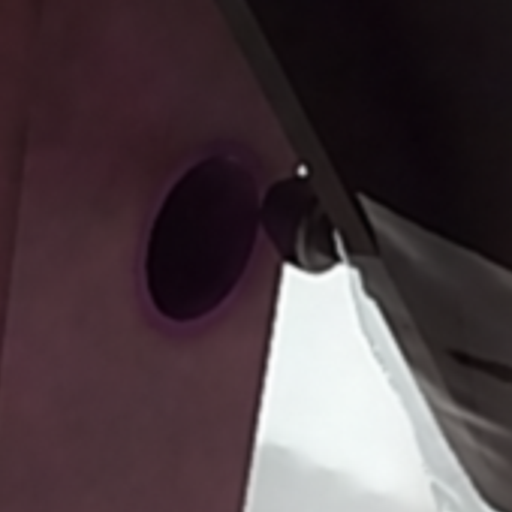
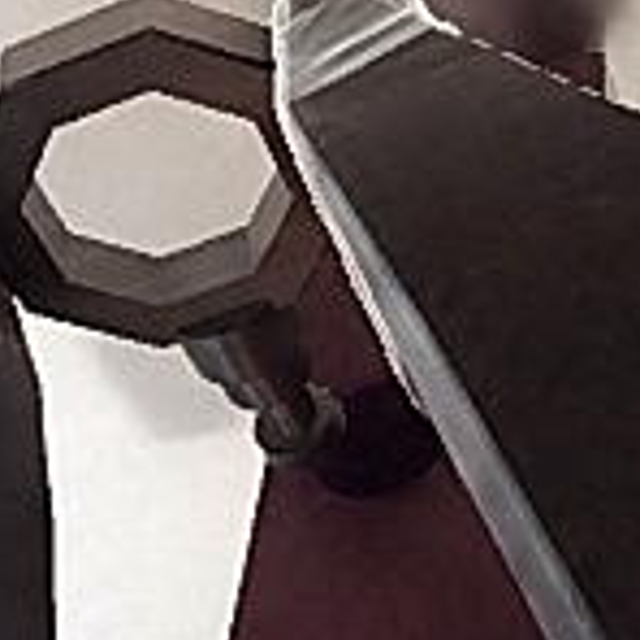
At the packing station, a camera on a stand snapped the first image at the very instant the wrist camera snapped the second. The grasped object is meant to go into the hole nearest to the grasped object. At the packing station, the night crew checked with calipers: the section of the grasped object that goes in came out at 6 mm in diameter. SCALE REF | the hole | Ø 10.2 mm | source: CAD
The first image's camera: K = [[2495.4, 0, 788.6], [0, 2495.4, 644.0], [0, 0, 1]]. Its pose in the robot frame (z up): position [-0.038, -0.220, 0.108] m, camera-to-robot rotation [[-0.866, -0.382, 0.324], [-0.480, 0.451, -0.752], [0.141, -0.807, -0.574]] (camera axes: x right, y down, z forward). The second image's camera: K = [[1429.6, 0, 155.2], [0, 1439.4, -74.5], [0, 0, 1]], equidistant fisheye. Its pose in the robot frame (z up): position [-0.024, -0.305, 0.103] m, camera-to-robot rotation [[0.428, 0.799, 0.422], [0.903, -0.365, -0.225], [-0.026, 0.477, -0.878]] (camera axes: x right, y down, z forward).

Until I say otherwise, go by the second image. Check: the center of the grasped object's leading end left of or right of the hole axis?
Left
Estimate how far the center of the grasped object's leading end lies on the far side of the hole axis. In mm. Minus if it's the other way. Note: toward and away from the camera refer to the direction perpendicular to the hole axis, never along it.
-0.2
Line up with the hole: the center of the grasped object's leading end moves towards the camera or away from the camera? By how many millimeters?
0.2 mm away
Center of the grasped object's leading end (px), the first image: (274, 204)
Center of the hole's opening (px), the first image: (204, 239)
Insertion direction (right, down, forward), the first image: [-0.87, -0.38, 0.32]
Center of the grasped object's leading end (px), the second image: (316, 454)
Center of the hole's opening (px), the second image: (379, 437)
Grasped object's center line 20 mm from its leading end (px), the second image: (198, 253)
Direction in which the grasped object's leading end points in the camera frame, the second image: [0.41, 0.81, 0.42]
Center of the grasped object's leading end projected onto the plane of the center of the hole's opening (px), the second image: (327, 471)
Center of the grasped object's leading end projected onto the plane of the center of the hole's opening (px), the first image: (247, 193)
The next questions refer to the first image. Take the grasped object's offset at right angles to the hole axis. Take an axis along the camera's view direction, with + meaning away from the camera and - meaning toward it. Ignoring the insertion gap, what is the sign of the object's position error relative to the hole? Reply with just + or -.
+
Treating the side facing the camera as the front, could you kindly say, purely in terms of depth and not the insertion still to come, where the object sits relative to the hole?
Behind it
